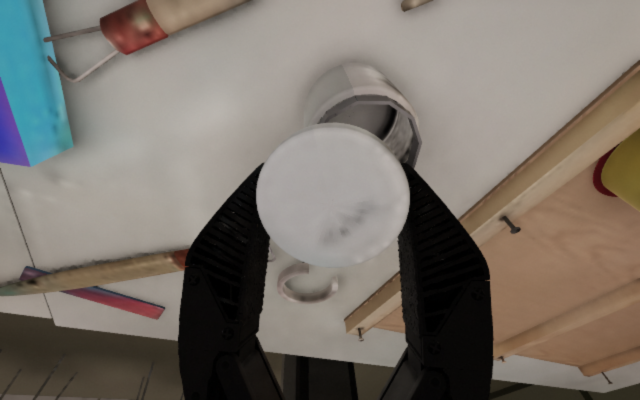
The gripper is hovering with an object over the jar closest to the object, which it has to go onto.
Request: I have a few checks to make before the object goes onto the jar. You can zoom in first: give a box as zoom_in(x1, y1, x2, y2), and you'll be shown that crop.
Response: zoom_in(140, 20, 440, 320)
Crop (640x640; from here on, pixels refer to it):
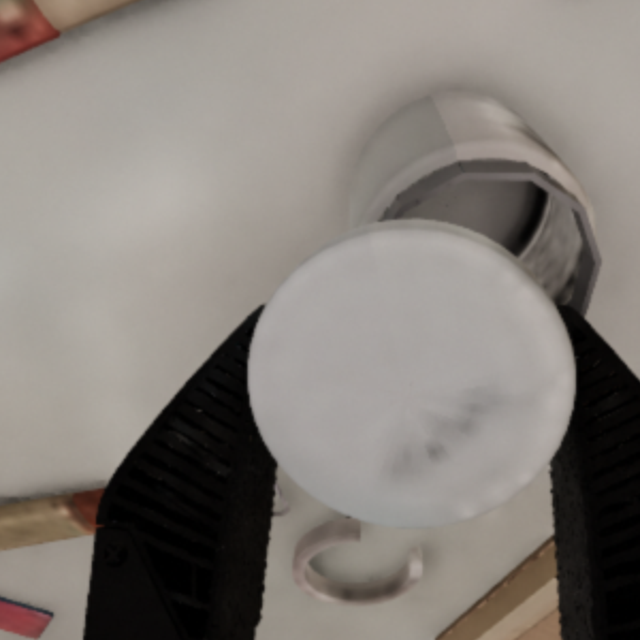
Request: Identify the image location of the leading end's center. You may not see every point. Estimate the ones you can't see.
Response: [409, 375]
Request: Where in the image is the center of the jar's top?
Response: [480, 290]
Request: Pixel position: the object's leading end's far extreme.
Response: [441, 498]
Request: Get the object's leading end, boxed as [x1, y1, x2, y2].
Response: [261, 218, 565, 499]
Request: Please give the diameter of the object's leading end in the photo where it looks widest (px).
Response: 305
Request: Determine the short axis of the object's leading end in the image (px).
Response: 280
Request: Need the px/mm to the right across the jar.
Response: 4.6
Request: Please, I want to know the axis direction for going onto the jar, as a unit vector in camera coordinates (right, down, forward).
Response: [-0.05, -0.64, 0.77]
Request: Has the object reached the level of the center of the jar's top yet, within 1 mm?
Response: no
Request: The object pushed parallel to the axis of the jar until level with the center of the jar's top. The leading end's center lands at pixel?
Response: [401, 312]
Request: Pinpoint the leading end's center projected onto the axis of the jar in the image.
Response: [502, 350]
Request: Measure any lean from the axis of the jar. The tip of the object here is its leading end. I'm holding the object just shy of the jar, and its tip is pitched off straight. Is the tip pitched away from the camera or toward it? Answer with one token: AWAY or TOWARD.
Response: AWAY
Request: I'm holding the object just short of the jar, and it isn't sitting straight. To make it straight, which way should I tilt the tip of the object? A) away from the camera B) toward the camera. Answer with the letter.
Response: B
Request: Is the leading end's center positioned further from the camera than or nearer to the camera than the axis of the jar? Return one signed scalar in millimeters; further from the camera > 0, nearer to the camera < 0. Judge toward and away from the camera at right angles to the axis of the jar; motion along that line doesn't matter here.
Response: 0.5
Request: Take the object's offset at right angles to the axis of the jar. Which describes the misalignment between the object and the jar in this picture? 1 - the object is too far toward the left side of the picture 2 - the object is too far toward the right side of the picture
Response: 1
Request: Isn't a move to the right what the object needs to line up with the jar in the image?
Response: Yes
